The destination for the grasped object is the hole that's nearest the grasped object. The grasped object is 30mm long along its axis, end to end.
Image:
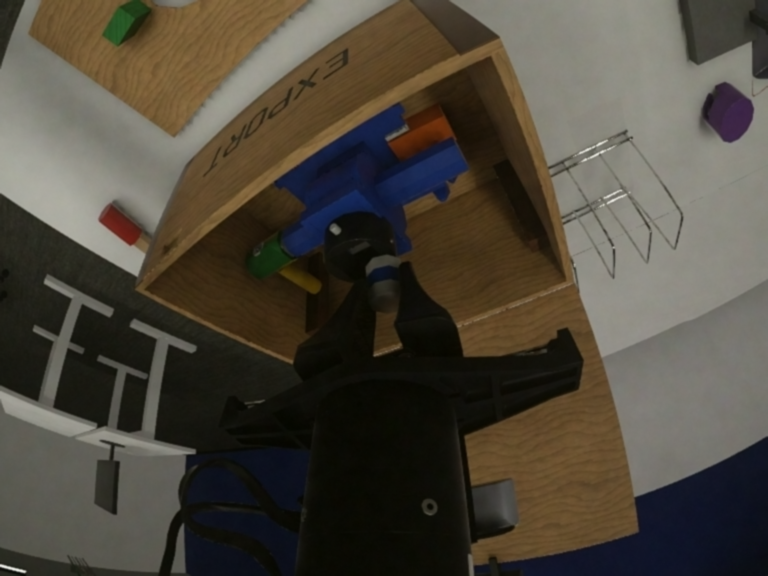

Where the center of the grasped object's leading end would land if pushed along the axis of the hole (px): (384, 263)
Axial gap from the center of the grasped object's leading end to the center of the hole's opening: 1 mm
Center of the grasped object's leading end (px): (384, 264)
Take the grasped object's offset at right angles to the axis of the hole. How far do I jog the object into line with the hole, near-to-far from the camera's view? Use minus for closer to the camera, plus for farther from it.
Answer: -2 mm
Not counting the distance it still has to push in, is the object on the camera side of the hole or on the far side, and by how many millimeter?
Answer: On the far side, 2 mm.
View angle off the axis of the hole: 51.8°
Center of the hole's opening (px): (360, 263)
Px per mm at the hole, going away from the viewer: 1.0
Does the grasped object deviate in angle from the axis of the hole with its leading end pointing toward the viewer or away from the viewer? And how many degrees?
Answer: Away, 0.1°
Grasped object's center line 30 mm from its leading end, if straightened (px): (388, 305)
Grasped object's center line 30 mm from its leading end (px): (389, 305)
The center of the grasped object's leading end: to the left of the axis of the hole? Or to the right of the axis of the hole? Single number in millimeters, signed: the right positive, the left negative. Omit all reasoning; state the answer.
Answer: 15
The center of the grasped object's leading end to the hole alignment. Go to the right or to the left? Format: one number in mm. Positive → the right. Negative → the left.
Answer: -15
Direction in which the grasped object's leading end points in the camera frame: [-0.09, -0.82, 0.56]
